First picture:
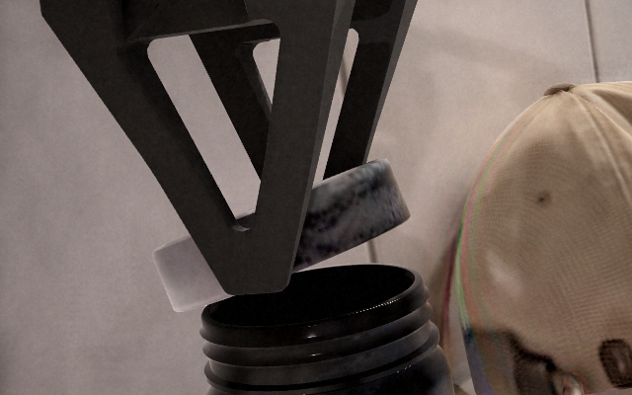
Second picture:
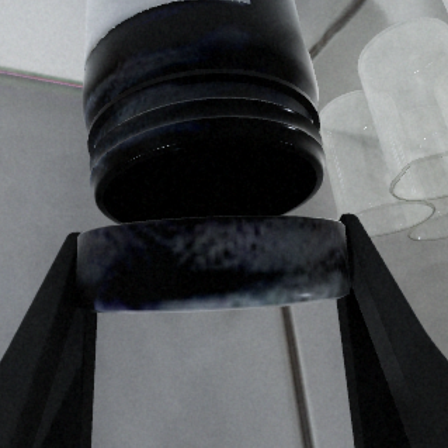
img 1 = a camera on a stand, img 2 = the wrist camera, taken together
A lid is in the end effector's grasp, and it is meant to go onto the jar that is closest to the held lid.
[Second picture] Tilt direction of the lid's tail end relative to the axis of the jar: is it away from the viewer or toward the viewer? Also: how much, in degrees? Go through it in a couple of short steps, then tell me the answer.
Leading end at (213, 232)
10 mm back along its center line: (214, 272)
If it were straight, that would be at (217, 271)
The difference has a component of 2.4 px away from the viewer
At about 1.01 px/mm, that's 2.4 / 1.01 = 2.4 mm
Its tail end leans asin(2.4 / 10) = 14° that way, so its leading end points toward the viewer
=> 14 degrees away

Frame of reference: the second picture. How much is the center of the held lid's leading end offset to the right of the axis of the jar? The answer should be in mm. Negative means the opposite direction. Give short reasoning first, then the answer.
Leading end at (213, 232), jar at (212, 197)
Gap along the axis ≈ 8.0 mm
Pushed straight on, it lands at (210, 203)
Its miss has a component of 2.7 px to the left
Scale that way ≈ 3.88 px/mm
Offset = 2.7 / 3.88 = 0.7 mm
=> -0.7

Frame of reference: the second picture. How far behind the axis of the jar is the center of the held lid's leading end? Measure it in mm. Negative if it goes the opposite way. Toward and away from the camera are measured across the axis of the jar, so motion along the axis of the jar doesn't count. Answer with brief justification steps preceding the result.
The second picture: leading end at (213, 232), jar at (212, 197)
The first picture: leading end at (293, 263), jar at (311, 292)
Let g be the gap along the axis, d the offset away from the second picture's camera, and s the offset to the right in the second picture
s ≈ -0.7 mm
In the second picture it looks 8.8 mm out along the axis: 0.92 g + 0.4 d = 8.8
In the first picture it looks -3.3 mm across the axis (right is positive): -0.96 d - 0.29 s = -3.3
Solving: g = 8.0 mm, d = 3.6 mm
=> 3.6

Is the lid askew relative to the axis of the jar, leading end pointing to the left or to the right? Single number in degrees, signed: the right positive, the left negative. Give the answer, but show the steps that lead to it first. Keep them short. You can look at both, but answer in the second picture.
Leading end at (213, 232)
10 mm back along its center line: (214, 272)
If it were straight, that would be at (217, 271)
The difference has a component of 3.0 px to the left
At about 4.06 px/mm, that's 3.0 / 4.06 = 0.7 mm
Its tail end leans asin(0.7 / 10) = 4° that way, so its leading end points to the right
=> 4

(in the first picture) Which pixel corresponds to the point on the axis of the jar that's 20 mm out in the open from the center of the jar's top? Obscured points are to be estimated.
(297, 216)

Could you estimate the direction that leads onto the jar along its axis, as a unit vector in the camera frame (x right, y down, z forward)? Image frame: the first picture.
[0.17, 0.97, 0.16]

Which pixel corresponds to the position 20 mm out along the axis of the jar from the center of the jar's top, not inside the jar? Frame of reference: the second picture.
(221, 275)

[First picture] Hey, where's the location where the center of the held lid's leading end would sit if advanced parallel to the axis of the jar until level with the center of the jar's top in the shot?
(298, 293)

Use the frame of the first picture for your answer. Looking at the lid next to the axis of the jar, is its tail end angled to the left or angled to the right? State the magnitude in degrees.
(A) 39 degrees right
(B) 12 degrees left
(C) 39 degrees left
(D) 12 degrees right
B
